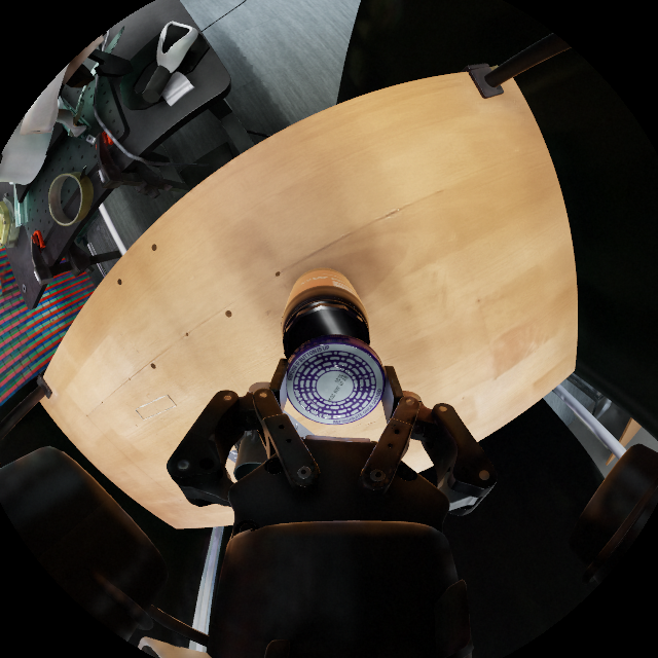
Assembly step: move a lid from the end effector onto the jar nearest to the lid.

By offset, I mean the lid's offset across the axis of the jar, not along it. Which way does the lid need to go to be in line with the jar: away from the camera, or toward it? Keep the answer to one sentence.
It needs to go toward the camera.
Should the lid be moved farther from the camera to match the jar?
No
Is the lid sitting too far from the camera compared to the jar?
Yes
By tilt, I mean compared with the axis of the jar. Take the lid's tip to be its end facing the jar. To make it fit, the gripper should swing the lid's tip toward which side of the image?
Left
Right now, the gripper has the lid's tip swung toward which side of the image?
Right
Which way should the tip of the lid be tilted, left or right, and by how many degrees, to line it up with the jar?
Left, 4 degrees
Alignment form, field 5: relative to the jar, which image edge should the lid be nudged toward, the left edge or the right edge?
Left edge
